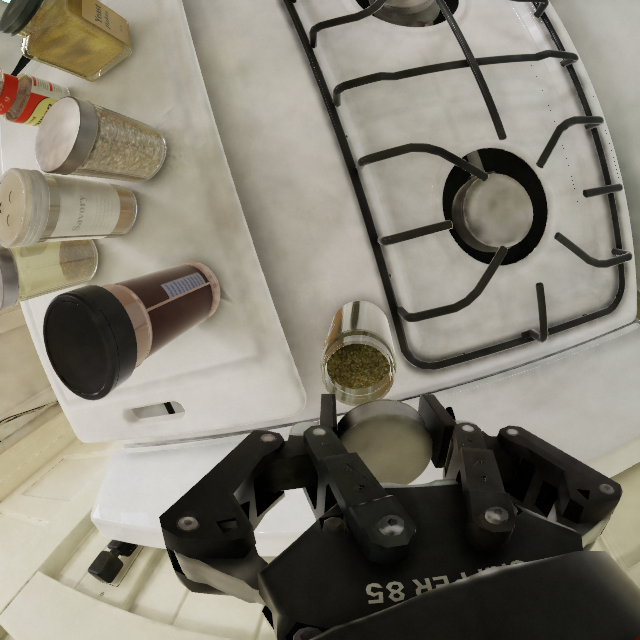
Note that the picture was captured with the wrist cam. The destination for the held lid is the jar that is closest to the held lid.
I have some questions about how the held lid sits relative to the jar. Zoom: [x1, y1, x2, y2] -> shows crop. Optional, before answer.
[240, 290, 480, 530]
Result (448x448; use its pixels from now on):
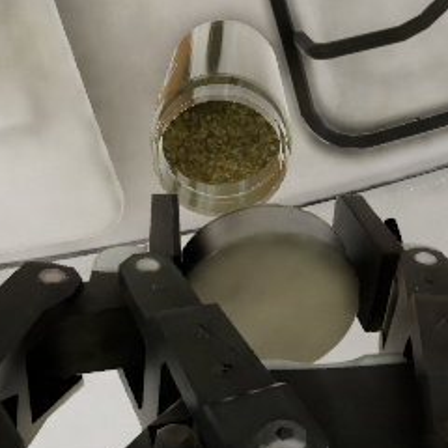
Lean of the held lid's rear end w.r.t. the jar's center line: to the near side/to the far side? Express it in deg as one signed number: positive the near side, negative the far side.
2
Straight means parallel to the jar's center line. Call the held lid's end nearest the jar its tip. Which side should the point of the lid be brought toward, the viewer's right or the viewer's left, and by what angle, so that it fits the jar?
The viewer's right, 6°
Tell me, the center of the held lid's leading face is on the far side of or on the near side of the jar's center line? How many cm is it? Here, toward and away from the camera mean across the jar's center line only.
1.8 cm to the far side
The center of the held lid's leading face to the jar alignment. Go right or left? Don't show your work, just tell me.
left
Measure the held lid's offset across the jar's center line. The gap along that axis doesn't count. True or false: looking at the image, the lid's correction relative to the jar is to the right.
False
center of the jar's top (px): [220, 159]
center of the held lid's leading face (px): [261, 280]
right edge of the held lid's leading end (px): [348, 273]
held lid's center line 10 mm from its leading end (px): [266, 303]
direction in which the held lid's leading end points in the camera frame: [0.03, -0.24, 0.97]
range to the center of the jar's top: 18.1 cm
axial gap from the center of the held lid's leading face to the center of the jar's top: 3.4 cm
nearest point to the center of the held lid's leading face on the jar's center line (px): [215, 220]
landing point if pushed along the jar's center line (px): [259, 213]
